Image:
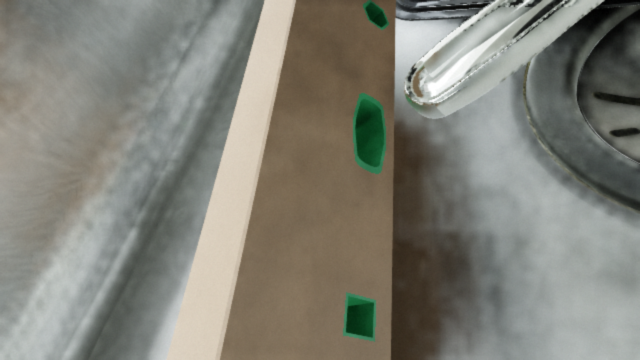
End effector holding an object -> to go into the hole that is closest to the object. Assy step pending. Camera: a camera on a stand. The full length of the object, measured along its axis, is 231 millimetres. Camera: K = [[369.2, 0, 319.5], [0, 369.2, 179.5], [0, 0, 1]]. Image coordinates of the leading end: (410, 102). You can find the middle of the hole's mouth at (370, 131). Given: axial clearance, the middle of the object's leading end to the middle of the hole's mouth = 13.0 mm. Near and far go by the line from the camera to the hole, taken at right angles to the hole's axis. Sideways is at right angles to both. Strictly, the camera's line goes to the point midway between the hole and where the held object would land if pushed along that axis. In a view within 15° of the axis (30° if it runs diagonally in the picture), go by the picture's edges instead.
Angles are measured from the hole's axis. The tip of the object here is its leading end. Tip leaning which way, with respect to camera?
Toward the camera.

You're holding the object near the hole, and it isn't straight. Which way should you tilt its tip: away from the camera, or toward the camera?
away

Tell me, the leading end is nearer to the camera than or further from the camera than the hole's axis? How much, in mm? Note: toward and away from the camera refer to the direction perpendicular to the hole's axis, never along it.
Further, 4.5 mm

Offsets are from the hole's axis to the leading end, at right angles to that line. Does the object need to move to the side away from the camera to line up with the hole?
No

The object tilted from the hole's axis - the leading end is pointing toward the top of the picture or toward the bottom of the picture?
Down
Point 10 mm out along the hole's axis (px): (395, 115)
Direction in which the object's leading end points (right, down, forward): [-0.70, 0.49, 0.53]
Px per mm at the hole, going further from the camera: 2.2
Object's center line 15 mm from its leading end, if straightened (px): (457, 70)
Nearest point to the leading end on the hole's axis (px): (403, 109)
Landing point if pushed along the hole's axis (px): (377, 124)
